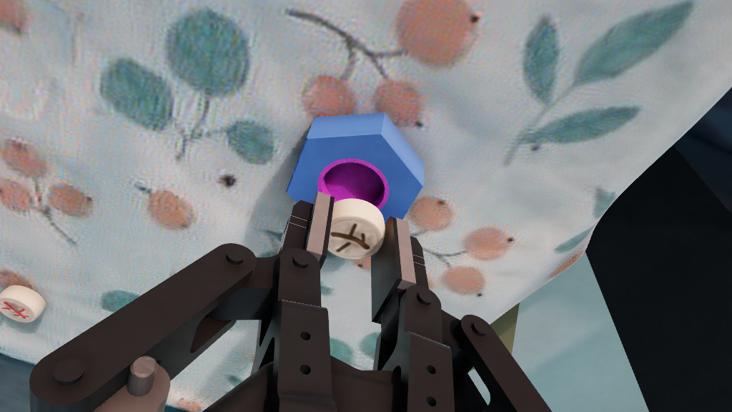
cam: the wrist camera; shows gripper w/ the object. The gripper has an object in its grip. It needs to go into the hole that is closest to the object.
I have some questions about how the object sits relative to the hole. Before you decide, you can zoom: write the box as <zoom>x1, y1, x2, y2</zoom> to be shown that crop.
<zoom>290, 130, 420, 260</zoom>
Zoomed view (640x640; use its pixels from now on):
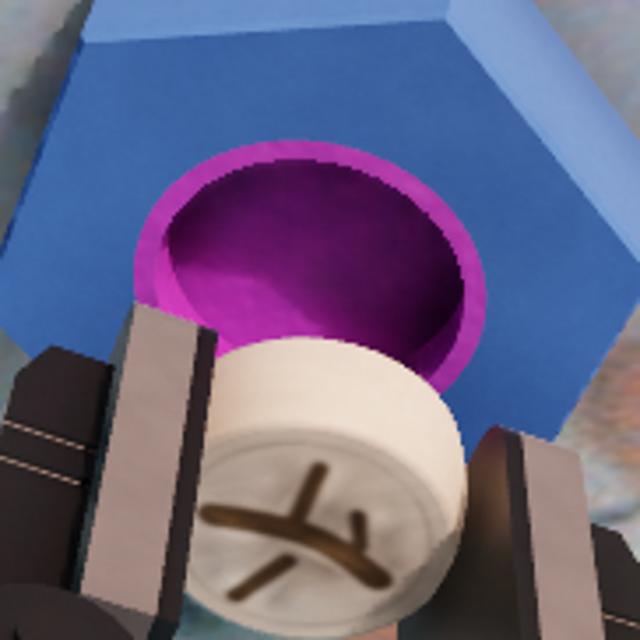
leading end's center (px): x=312, y=449
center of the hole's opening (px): x=308, y=293
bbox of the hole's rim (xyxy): [154, 160, 463, 415]
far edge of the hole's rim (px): x=284, y=412
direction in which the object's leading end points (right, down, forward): [0.06, -0.65, 0.75]
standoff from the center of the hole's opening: 13.2 mm
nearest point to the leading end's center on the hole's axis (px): x=287, y=389
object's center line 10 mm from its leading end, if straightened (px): x=296, y=530
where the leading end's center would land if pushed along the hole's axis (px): x=332, y=351

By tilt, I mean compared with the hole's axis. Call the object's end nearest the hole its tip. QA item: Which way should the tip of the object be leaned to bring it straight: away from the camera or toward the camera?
The tip should be leaned 3° away from the camera.

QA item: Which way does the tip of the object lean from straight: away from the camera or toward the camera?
The tip leans 3° toward the camera.

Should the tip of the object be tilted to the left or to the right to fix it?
The tip should be tilted to the right.

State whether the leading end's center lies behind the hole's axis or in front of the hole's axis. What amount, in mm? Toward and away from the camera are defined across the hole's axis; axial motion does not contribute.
behind, 5.5 mm

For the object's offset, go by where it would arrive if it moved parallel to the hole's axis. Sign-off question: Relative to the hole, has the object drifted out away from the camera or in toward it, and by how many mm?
Out away from the camera, 5.5 mm
